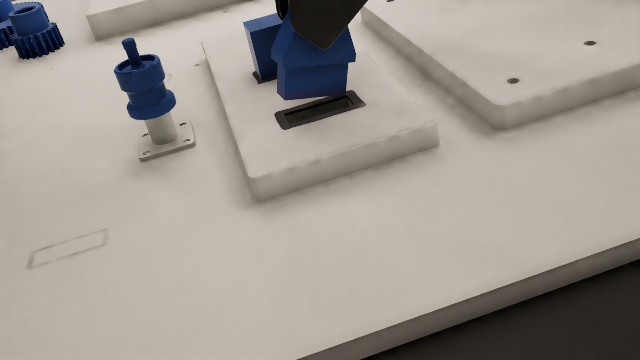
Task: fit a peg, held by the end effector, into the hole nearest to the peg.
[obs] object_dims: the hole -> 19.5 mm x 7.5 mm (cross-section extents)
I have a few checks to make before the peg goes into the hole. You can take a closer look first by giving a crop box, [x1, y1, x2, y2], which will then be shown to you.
[260, 20, 400, 160]
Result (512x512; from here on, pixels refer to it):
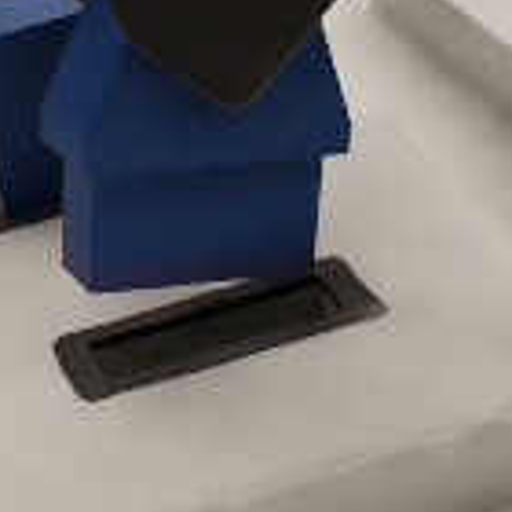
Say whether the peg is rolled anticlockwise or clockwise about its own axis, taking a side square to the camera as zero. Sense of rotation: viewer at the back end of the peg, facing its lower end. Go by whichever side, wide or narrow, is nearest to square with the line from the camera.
Anticlockwise
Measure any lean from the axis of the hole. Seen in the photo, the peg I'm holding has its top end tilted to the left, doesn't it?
No
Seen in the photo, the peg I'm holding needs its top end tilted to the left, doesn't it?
Yes
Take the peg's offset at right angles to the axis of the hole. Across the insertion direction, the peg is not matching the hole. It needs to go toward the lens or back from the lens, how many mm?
Toward the lens, 3 mm.
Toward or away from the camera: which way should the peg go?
Toward the camera
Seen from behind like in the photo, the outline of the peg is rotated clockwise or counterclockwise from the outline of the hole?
counterclockwise
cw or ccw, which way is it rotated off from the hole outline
ccw
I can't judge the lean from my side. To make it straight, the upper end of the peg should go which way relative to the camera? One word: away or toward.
toward
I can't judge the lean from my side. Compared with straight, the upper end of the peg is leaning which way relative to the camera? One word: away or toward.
away
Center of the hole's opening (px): (214, 327)
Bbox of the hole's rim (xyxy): [84, 273, 348, 383]
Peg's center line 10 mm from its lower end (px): (194, 143)
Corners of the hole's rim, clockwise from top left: (84, 343), (318, 273), (348, 310), (105, 383)
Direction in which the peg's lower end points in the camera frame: [-0.05, 0.88, 0.48]
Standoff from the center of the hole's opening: 4 mm
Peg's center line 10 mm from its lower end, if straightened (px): (162, 149)
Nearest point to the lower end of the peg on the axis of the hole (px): (204, 280)
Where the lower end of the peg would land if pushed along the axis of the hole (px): (198, 315)
